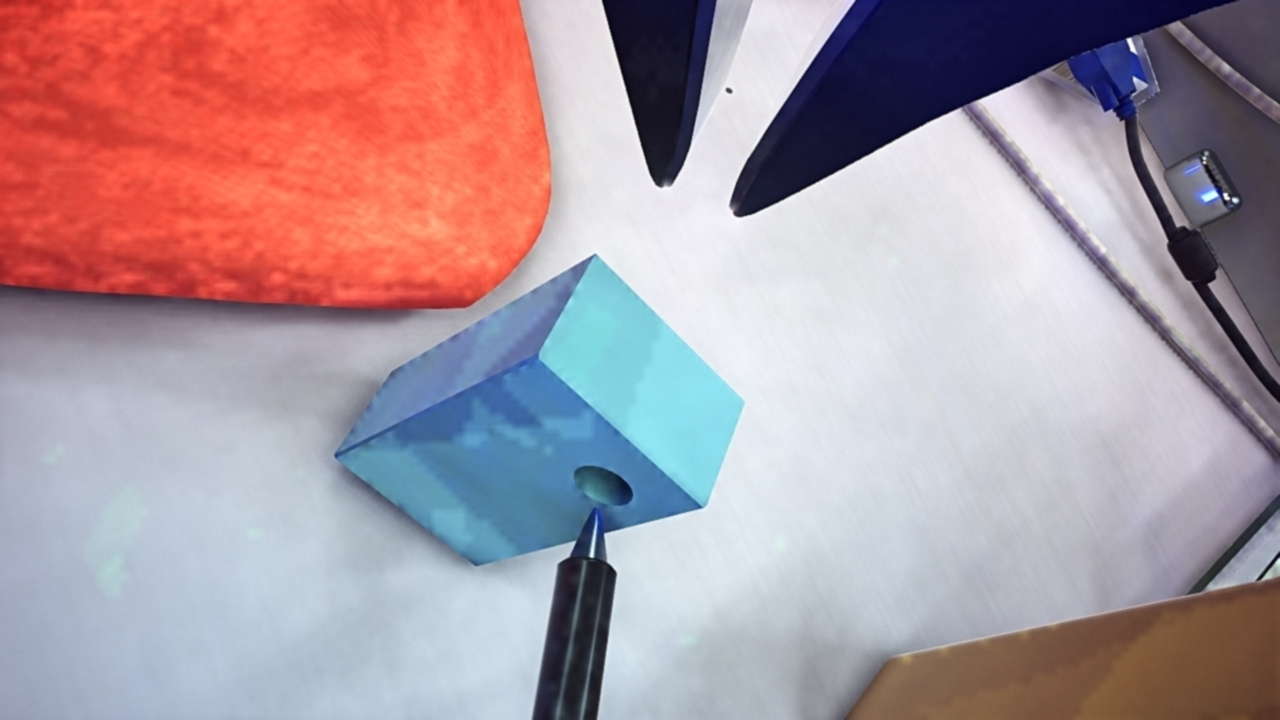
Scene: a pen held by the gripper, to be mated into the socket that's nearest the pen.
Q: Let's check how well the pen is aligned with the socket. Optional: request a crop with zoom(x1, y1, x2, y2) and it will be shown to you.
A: zoom(410, 410, 700, 700)
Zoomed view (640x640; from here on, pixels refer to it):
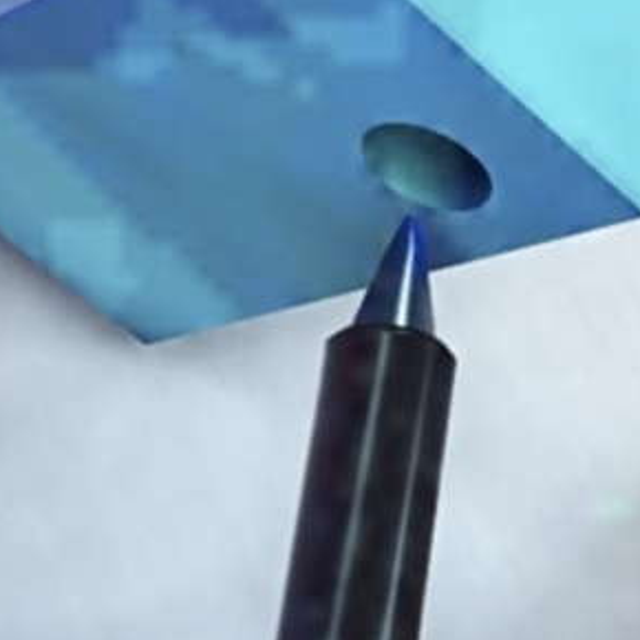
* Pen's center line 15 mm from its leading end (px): [382, 409]
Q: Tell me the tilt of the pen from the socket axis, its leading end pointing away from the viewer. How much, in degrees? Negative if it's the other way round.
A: -8
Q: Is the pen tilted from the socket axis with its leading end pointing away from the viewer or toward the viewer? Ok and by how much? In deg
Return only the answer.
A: Toward, 8°
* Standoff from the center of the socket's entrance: 2 mm
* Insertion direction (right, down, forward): [0.34, -0.71, 0.62]
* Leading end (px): [411, 217]
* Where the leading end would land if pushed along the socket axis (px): [419, 198]
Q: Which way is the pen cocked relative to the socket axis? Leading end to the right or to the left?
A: Left
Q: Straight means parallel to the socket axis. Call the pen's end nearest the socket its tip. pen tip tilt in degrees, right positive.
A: -15
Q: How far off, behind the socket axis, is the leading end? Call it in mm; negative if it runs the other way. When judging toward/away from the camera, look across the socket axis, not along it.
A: 5
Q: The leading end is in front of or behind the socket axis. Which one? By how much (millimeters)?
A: Behind, 5 mm
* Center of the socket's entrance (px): [425, 167]
